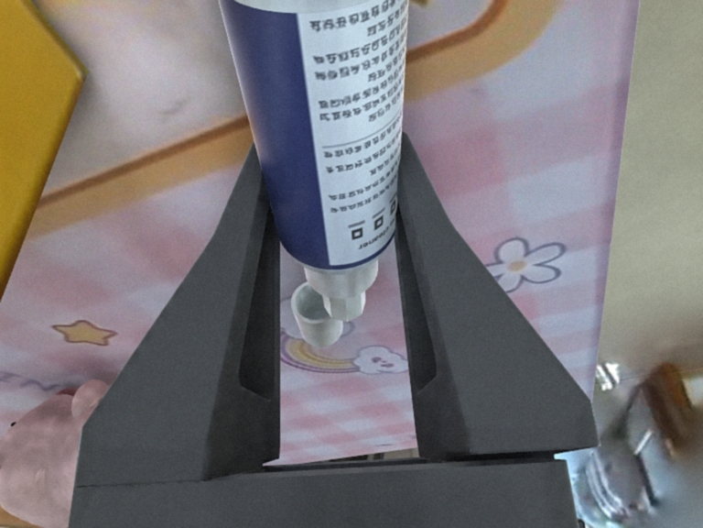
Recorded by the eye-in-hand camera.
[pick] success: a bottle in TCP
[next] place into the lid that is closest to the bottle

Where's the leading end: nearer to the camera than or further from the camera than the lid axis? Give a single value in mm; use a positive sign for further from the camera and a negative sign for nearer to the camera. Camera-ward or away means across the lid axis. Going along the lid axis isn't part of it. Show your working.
Leading end at x=344, y=303, lid at x=316, y=300
Gap along the axis ≈ 10.7 mm
Pushed straight in, it lands at x=346, y=318
Its miss has a component of 22.5 px nearer to the camera
Scale that way ≈ 2.45 px/mm
Offset = 22.5 / 2.45 = 9.2 mm
Answer: -9.2

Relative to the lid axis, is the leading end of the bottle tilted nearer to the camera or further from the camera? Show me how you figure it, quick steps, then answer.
If it were straight, the bottle would be seen about 29° from end-on
It's seen about 31° from end-on
Its tail end leans 31 - 29 = 2° further from the camera, so its leading end points nearer to the camera
Answer: Nearer

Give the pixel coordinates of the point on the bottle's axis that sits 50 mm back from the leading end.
x=335, y=202

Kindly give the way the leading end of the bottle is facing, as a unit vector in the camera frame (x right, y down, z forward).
[0.04, 0.58, 0.82]

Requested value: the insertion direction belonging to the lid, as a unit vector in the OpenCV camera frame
[0.04, 0.56, 0.83]

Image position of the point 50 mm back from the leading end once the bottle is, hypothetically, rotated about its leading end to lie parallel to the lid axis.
x=334, y=206
